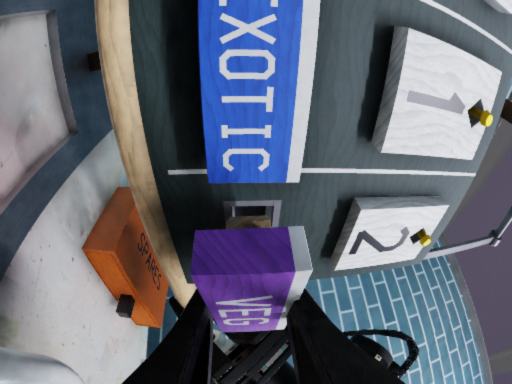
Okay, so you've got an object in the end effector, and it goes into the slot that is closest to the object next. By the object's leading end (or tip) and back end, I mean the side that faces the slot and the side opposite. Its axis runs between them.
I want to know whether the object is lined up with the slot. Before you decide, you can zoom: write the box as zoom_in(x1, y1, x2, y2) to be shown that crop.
zoom_in(160, 110, 400, 350)
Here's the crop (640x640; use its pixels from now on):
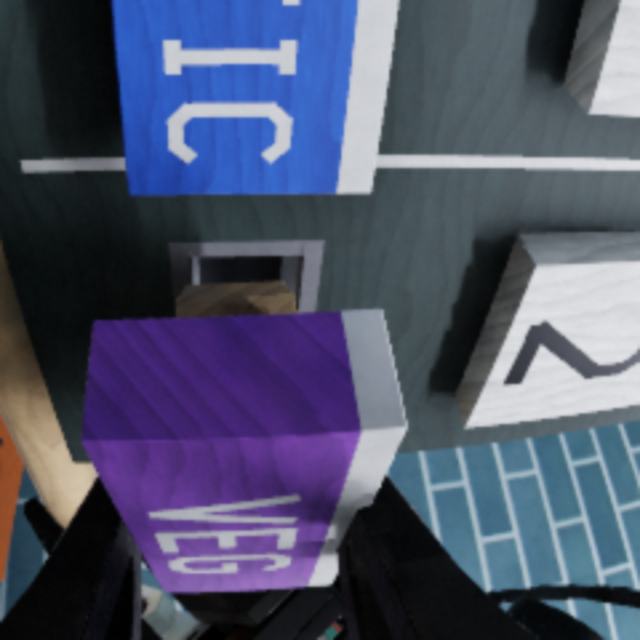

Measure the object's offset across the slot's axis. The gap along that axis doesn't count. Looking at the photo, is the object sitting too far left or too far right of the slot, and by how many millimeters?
Too far left, 1.7 mm

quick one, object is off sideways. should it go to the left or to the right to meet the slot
to the right

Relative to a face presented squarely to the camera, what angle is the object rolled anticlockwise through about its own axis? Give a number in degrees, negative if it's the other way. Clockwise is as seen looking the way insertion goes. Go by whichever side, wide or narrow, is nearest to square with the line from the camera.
-1

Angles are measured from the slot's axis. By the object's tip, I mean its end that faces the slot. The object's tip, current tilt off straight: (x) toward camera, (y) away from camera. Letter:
x

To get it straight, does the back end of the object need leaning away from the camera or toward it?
Toward the camera

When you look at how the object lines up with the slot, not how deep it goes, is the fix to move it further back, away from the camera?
Yes

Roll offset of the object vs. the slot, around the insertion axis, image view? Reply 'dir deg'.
ccw 2

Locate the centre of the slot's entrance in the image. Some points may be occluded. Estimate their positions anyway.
(244, 334)

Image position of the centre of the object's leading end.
(236, 347)

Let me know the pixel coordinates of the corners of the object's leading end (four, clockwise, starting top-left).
(182, 281), (286, 277), (278, 397), (198, 400)

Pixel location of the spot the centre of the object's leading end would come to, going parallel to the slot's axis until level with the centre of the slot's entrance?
(234, 297)
